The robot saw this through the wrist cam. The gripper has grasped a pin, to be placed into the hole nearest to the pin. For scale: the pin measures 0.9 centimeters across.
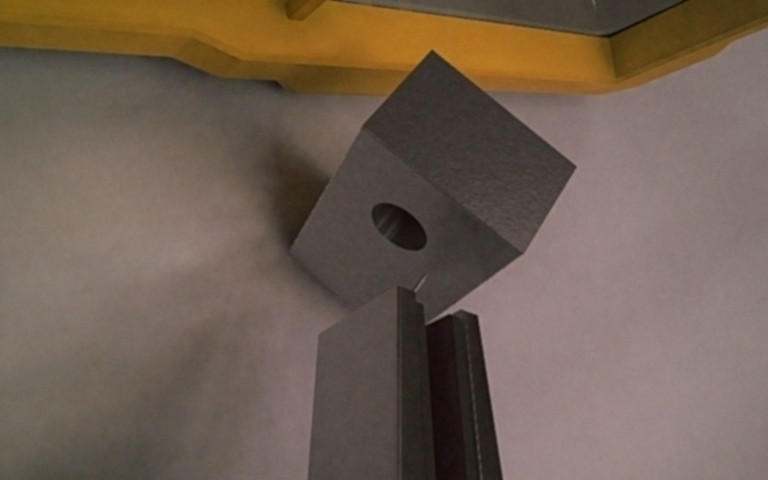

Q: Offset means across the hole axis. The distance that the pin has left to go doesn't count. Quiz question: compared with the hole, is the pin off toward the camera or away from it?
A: Away from it
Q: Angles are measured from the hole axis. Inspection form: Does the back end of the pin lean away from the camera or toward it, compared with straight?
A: The back end leans 4.1° away from the camera.
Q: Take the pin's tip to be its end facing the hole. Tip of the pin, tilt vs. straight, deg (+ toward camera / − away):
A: 4.1°
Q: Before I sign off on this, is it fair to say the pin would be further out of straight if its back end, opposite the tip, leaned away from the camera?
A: Yes
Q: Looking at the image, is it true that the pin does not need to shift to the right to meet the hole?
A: Yes
